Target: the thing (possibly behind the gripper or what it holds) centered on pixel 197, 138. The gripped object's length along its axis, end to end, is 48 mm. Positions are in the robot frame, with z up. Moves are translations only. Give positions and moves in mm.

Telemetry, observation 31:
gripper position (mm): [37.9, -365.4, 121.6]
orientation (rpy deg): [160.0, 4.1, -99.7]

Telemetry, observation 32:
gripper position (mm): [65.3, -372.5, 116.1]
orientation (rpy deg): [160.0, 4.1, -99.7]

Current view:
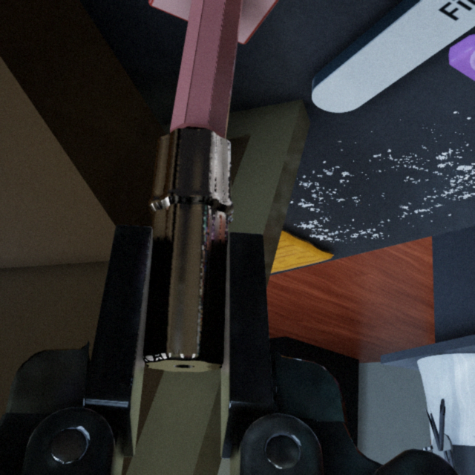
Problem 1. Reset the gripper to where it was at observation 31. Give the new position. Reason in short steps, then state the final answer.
Now at [65.3, -372.5, 116.1]
Move by [-27.4, 7.1, 5.5]
x: 65.3 - 27.4 = 37.9
y: -372.5 + 7.1 = -365.4
z: 116.1 + 5.5 = 121.6
So: [37.9, -365.4, 121.6]

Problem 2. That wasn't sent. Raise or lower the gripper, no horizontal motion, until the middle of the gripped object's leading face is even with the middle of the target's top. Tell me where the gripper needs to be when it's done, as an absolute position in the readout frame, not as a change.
[65.3, -372.5, 111.3]
